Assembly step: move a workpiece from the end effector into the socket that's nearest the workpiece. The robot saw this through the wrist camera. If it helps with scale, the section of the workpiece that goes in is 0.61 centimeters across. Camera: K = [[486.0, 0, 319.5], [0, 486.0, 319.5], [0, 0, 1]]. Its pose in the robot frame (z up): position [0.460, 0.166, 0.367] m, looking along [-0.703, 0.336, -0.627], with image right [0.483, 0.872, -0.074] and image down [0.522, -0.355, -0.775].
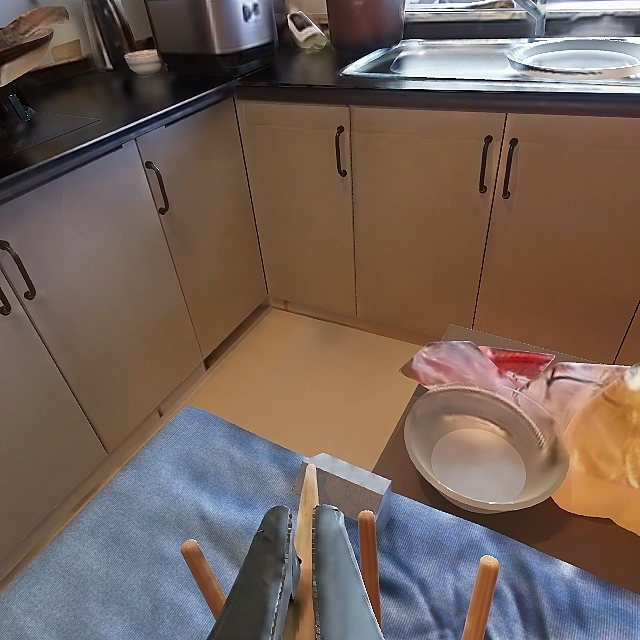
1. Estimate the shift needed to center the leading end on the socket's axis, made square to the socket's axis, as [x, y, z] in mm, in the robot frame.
[7.7, -0.3, -5.0]
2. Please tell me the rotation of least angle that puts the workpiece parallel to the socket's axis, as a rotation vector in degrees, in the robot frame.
[9, -6, -9]
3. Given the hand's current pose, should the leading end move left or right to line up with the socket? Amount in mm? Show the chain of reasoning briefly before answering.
Leading end at (311, 468), socket at (320, 480)
Gap along the axis ≈ 9.2 mm
Pushed straight in, it lands at (314, 466)
Its miss has a component of 6.1 px left
Scale that way ≈ 1.55 px/mm
Offset = 6.1 / 1.55 = 3.9 mm
=> 3.9 mm right
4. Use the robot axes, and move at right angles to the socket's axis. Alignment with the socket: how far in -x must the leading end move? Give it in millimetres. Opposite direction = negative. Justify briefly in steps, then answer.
Move right ≈ 4.0 mm, along [0.60, 0.79, 0.10]
Move down in the image ≈ 8.3 mm, along [0.64, -0.41, -0.65]
x: 4.0 × 0.6 + 8.3 × 0.64 = 7.7 mm
=> -7.7
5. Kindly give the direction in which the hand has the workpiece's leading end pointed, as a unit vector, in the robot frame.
[-0.60, 0.26, -0.75]
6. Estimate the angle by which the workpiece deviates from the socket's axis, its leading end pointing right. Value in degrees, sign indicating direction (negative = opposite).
-14
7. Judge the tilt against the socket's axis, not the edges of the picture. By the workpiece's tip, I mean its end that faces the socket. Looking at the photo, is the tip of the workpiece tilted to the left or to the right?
To the left.
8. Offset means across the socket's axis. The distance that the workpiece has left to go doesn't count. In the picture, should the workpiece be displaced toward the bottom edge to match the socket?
Yes
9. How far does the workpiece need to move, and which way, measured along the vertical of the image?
8.3 mm toward the bottom
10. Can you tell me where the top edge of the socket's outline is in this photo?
(320, 474)
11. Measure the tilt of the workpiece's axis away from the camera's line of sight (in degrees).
7
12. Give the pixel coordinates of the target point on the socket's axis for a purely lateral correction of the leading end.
(317, 482)
